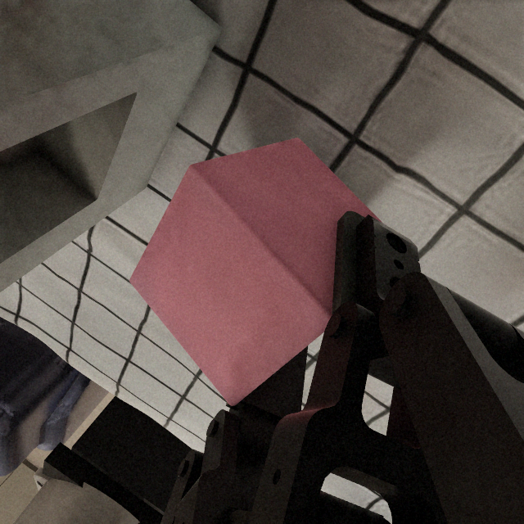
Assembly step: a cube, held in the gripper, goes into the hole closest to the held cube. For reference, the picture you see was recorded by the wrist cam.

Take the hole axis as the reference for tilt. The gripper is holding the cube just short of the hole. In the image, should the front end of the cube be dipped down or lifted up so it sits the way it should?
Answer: down
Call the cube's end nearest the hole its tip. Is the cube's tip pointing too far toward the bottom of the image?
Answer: No
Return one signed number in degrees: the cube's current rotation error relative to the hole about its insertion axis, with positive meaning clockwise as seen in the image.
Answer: 2.3
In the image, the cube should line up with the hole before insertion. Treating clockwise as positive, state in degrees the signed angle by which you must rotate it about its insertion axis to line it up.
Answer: -2.3°
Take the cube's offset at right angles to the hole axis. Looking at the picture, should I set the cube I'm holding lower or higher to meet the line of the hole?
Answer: lower
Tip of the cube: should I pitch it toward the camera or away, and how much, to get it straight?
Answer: Toward, 12.0°
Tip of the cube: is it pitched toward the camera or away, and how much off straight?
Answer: Away, 12.0°
